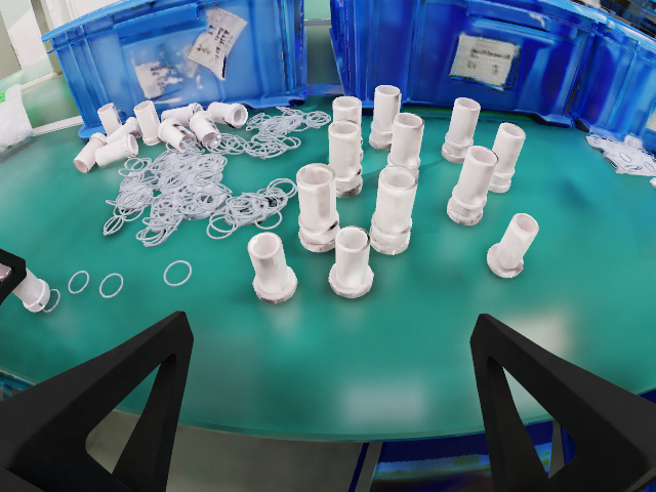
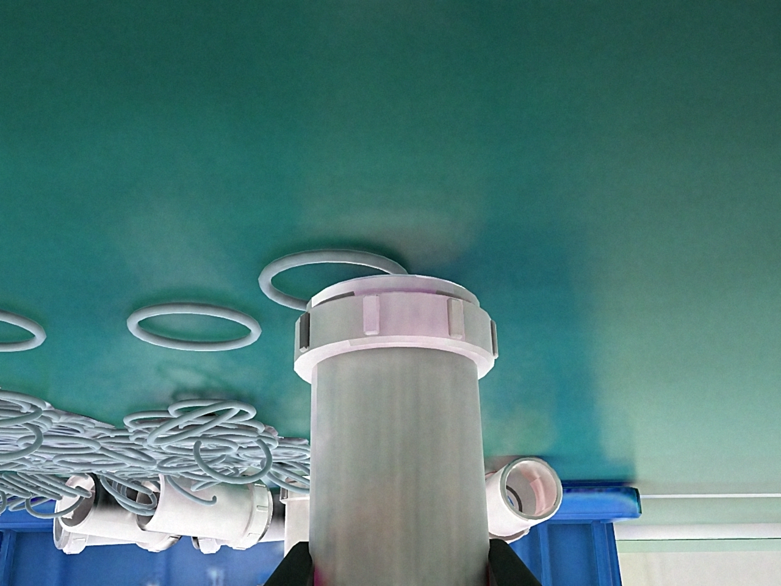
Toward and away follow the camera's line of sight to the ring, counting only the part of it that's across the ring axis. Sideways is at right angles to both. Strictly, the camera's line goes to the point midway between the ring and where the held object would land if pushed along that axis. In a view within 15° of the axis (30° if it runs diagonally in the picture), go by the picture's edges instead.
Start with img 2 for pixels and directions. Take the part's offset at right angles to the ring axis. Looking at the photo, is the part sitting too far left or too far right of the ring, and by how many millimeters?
Too far right, 9.0 mm
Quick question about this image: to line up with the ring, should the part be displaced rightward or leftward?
It should be displaced leftward.
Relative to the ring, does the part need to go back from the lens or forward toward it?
Back from the lens, 2.8 mm.
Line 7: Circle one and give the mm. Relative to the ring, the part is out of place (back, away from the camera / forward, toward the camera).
Forward, toward the camera, 2.8 mm
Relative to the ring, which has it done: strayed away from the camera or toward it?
toward
